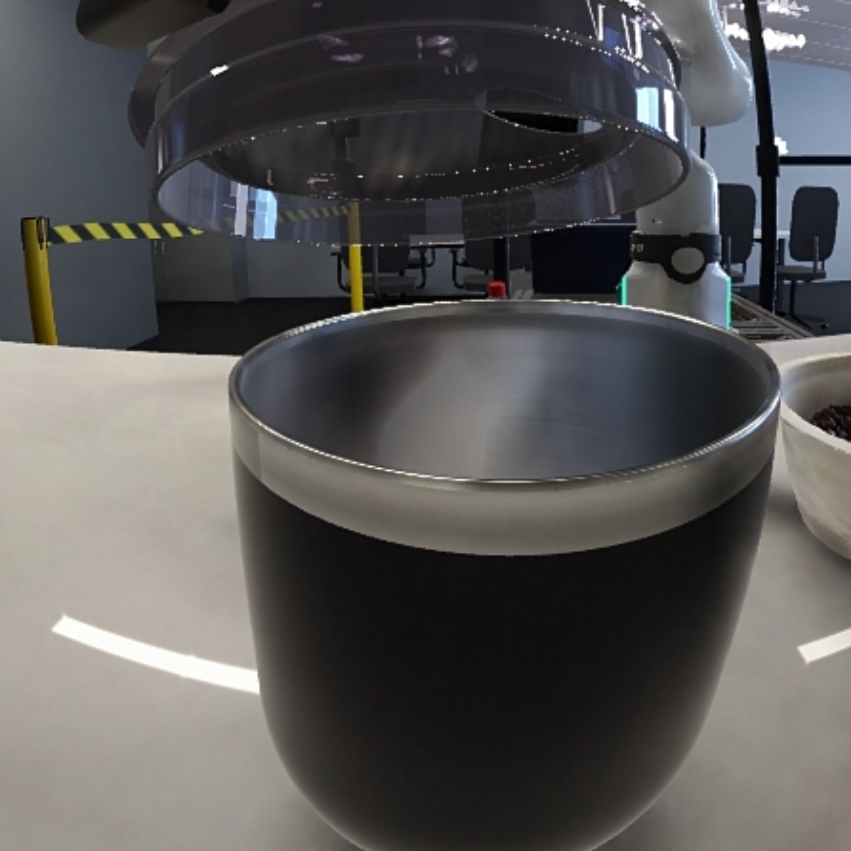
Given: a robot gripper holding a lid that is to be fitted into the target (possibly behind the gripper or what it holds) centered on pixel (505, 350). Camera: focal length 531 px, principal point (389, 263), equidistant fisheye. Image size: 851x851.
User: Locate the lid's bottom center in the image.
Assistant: (421, 211)

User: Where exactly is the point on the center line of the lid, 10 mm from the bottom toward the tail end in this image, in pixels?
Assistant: (417, 144)

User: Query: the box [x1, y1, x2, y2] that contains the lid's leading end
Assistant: [148, 115, 692, 246]

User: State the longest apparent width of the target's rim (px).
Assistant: 530

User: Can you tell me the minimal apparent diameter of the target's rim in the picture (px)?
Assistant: 176

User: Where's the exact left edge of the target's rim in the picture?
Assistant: (257, 349)

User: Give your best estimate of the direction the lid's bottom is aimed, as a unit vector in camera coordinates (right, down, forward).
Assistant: [0.04, 0.99, -0.10]

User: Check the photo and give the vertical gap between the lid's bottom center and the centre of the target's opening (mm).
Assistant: 20.5

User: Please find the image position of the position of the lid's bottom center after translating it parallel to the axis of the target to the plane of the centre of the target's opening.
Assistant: (425, 353)

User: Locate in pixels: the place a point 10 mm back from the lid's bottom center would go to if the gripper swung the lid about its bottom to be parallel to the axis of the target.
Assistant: (418, 141)

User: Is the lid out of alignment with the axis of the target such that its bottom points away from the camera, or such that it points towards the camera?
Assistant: towards

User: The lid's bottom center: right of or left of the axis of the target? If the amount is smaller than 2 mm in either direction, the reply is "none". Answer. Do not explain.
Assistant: left

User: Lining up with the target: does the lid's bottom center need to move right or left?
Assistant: right

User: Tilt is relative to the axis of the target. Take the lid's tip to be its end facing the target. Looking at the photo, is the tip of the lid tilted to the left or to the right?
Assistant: To the right.

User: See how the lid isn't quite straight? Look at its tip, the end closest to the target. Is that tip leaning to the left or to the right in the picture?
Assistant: Right
